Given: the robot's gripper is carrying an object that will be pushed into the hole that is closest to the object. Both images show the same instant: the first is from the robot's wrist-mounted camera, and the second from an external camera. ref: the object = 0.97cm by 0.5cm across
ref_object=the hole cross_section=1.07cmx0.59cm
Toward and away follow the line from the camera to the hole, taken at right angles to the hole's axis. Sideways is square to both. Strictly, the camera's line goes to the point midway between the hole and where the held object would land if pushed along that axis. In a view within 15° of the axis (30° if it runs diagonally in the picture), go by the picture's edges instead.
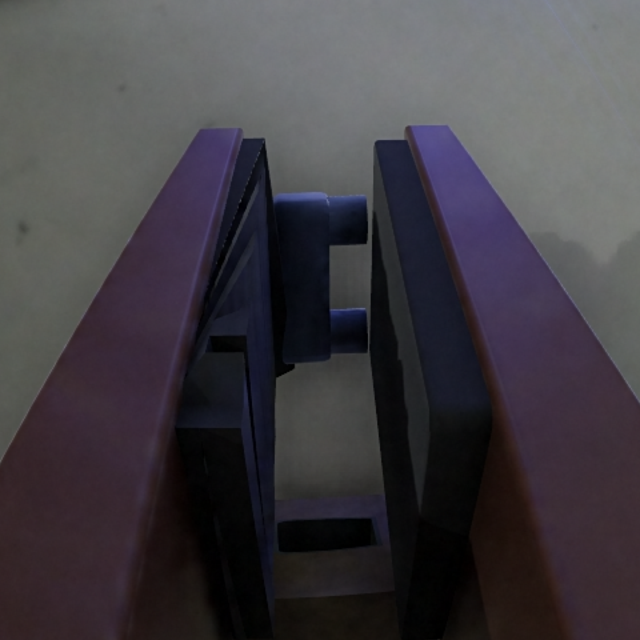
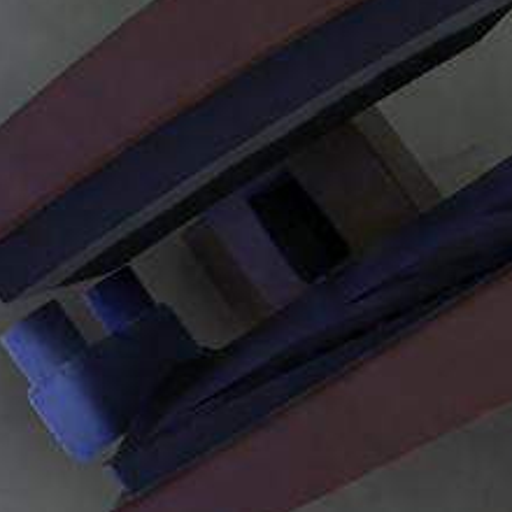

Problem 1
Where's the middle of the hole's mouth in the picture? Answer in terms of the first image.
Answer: (325, 534)

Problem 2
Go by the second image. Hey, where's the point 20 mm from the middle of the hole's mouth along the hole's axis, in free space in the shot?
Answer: (220, 274)

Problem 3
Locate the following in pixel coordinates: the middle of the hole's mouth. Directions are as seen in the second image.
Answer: (298, 228)

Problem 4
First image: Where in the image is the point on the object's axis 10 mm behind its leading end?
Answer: (320, 272)

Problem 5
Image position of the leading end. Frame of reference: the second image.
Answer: (154, 320)

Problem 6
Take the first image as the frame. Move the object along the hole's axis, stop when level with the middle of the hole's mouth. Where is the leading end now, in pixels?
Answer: (323, 494)

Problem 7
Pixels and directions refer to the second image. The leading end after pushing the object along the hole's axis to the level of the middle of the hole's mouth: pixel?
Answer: (234, 270)

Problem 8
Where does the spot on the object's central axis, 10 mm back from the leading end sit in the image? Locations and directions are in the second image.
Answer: (105, 354)

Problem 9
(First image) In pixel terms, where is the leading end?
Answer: (322, 356)

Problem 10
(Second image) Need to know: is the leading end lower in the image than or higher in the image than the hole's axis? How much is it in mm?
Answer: 0 mm

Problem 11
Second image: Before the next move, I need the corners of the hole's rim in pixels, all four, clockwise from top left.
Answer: (243, 202), (288, 166), (354, 255), (307, 288)

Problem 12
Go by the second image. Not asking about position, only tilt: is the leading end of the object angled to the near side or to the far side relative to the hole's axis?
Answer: Far side

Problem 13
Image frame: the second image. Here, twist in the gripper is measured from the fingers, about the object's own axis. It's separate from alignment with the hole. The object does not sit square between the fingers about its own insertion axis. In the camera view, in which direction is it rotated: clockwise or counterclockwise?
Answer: Counterclockwise

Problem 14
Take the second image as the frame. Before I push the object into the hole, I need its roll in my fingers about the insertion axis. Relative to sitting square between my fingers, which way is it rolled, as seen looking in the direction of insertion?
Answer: Counterclockwise

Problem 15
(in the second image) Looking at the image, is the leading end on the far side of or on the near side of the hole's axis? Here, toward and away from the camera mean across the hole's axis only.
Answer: Far side

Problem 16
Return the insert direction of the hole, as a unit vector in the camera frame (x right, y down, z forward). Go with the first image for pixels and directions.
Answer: [0.00, 1.00, 0.09]

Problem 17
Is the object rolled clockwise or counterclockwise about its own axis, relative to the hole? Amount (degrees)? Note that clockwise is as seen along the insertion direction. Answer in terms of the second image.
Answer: 2 degrees clockwise

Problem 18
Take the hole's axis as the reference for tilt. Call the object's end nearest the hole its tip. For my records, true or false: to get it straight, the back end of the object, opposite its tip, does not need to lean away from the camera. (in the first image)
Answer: False
